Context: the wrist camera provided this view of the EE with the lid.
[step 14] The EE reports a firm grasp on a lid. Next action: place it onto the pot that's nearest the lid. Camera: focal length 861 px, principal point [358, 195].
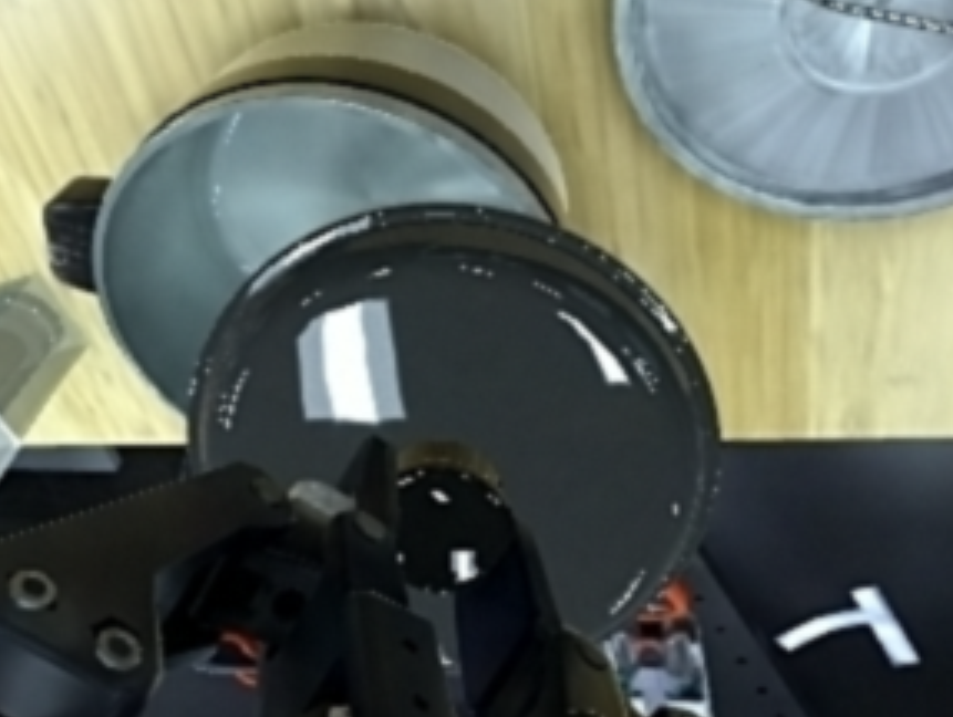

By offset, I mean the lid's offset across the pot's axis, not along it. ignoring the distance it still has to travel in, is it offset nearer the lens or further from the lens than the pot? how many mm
further from the lens, 9.5 mm
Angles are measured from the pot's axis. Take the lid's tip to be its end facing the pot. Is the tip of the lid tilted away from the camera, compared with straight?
Yes
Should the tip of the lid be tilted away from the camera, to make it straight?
No
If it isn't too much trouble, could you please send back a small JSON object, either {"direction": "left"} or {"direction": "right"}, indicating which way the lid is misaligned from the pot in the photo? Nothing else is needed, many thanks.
{"direction": "right"}
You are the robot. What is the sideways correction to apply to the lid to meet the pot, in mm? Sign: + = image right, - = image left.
-35.5 mm
